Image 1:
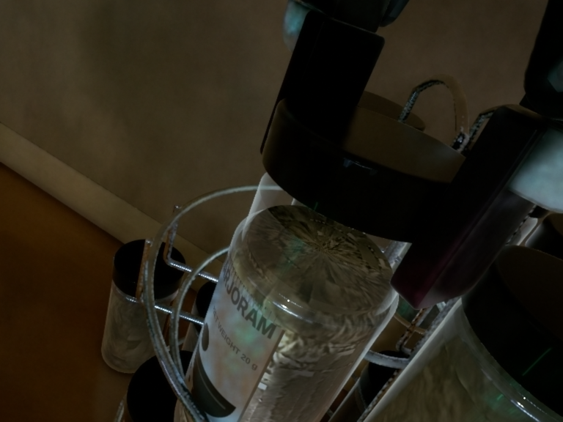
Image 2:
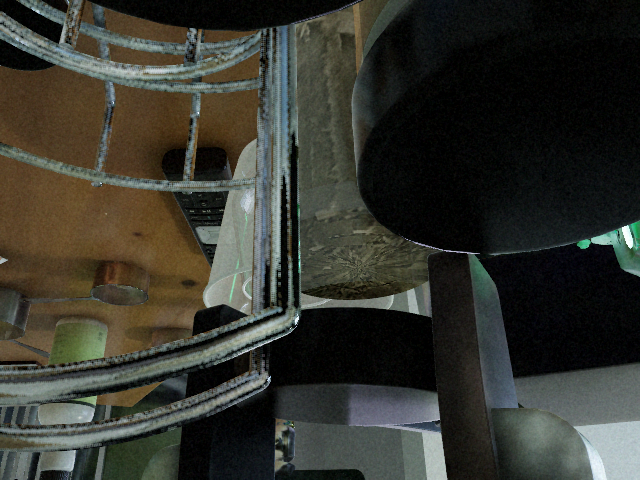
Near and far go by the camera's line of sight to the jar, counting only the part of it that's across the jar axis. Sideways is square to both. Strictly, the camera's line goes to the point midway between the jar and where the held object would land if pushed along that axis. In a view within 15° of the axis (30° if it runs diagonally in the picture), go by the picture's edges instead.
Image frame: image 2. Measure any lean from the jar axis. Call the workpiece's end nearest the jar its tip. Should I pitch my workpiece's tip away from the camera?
Yes.
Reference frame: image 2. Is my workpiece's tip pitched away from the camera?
No.
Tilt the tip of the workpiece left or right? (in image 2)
Left
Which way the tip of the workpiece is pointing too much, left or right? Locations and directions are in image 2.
It points too much to the right.
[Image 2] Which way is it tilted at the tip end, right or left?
right
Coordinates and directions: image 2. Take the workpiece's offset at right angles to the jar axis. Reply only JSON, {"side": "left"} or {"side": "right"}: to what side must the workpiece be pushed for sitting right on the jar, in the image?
{"side": "right"}
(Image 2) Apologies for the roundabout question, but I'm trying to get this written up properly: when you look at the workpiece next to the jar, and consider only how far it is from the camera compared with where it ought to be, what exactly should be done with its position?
Move it farther from the camera
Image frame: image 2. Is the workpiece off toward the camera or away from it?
toward
